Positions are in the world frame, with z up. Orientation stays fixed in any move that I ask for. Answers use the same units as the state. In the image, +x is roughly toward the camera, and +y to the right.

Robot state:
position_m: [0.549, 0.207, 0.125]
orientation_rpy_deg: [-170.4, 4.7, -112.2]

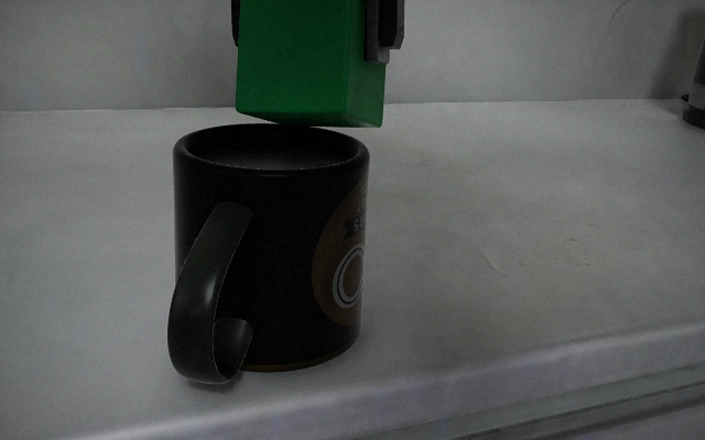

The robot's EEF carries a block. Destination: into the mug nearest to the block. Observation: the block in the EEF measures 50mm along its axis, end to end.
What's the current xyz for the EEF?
[0.549, 0.207, 0.125]

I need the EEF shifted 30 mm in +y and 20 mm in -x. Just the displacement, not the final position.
[-0.020, 0.030, 0.000]
